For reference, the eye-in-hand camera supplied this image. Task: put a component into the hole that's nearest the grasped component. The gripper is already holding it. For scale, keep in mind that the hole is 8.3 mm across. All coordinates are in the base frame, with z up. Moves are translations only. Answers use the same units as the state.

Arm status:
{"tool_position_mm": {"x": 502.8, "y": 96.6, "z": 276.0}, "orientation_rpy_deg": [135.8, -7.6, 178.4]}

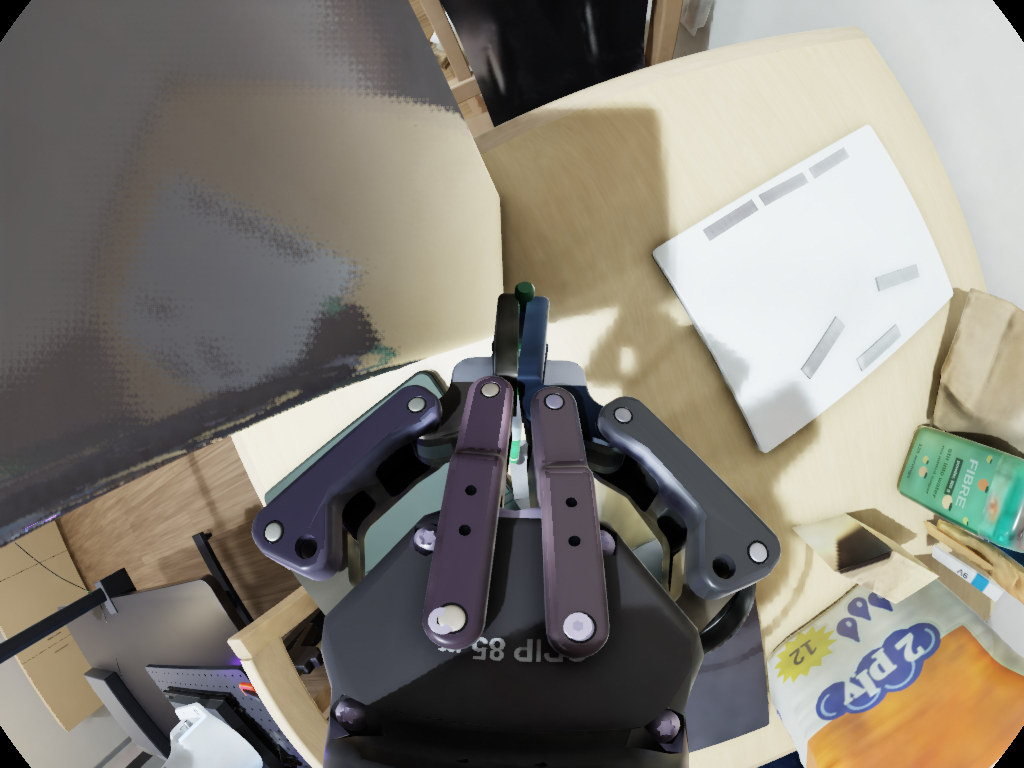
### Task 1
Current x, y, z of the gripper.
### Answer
{"x": 502.8, "y": 96.6, "z": 276.0}
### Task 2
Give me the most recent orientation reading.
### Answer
[135.8, -7.6, 178.4]
